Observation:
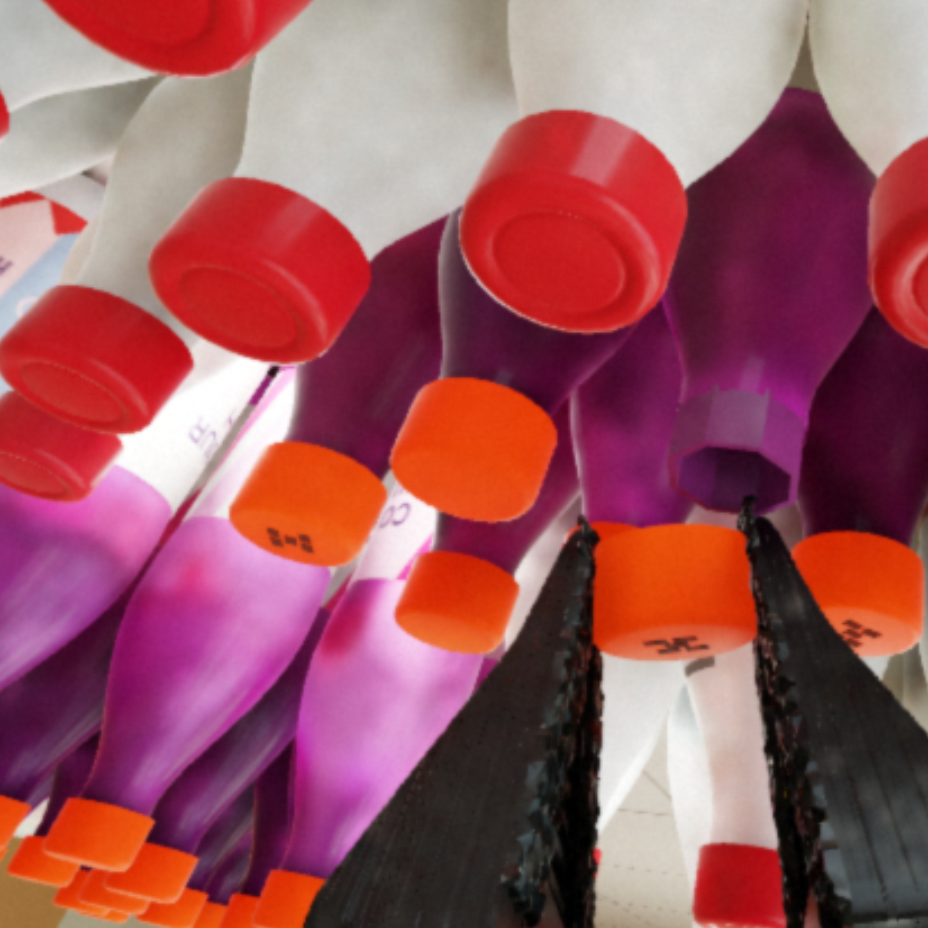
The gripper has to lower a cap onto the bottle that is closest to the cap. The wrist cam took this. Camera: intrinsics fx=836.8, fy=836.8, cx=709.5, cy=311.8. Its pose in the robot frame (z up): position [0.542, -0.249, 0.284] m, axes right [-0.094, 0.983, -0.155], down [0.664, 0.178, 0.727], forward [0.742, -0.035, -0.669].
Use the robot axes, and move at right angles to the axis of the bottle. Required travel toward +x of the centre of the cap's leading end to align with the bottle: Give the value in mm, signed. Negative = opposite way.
-14.0
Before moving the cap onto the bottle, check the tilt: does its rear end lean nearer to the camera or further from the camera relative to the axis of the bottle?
Further
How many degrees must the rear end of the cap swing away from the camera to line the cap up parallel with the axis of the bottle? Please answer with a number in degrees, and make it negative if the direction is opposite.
-7.4
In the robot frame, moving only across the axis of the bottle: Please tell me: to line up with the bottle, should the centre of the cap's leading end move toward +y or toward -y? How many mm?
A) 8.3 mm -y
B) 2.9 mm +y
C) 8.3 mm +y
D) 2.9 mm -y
C
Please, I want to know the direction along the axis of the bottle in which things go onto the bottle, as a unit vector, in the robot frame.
[0.00, 0.00, -1.00]
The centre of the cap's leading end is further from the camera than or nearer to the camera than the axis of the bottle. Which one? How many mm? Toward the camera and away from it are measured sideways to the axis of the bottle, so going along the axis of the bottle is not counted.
Further, 14.0 mm
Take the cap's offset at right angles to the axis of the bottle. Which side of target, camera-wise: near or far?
Far.
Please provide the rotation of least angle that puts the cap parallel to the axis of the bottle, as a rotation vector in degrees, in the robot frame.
[14, -7, 0]
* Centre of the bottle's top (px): [732, 480]
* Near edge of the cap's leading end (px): [678, 523]
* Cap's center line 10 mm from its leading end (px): [675, 609]
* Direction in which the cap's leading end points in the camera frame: [-0.07, -0.83, 0.56]
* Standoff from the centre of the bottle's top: 8.8 mm
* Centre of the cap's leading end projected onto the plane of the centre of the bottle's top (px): [681, 510]
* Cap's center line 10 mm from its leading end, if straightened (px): [661, 606]
